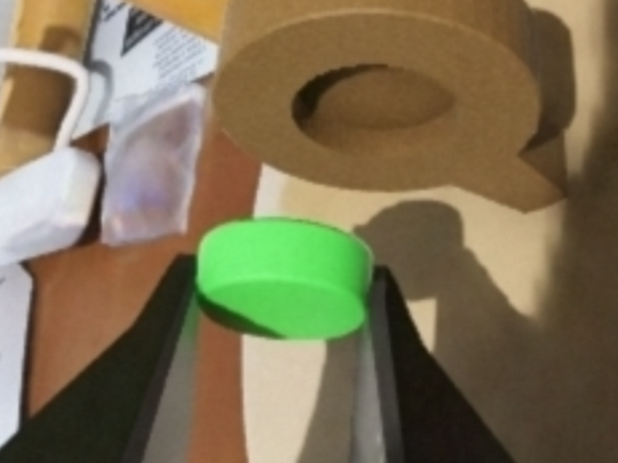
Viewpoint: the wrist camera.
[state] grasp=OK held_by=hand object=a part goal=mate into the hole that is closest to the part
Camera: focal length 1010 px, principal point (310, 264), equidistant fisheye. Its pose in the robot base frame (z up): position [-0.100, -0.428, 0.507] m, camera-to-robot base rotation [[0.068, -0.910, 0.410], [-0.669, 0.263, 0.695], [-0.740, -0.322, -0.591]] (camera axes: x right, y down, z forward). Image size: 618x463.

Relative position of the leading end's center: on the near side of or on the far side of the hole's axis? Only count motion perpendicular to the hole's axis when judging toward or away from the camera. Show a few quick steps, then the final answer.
Leading end at (286, 255), hole at (376, 114)
Gap along the axis ≈ 31.0 mm
Pushed straight in, it lands at (298, 118)
Its miss has a component of 8.8 px to the far side
Scale that way ≈ 2.65 px/mm
Offset = 8.8 / 2.65 = 3.3 mm
Final answer: Far side
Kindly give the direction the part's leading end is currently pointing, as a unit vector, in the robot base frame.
[1.00, -0.01, 0.01]
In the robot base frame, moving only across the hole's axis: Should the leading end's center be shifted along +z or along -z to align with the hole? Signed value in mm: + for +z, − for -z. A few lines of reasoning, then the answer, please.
Move right ≈ 15.7 mm, along [0.00, -0.66, -0.75]
Move to the far side ≈ -3.3 mm, along [0.00, 0.75, -0.66]
z: 15.7 × -0.75 + -3.3 × -0.66 = -9.6 mm
Final answer: -9.6
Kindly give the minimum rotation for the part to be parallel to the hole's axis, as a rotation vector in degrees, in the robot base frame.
[0, 1, 1]
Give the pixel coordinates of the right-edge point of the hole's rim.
(460, 121)
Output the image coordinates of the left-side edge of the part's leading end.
(200, 250)
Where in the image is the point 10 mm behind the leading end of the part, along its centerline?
(282, 304)
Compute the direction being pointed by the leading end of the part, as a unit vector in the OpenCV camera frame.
[0.06, -0.92, 0.39]
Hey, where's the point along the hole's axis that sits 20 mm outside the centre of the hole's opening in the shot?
(372, 202)
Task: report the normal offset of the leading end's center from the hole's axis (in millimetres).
16.1
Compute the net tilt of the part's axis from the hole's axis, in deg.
1
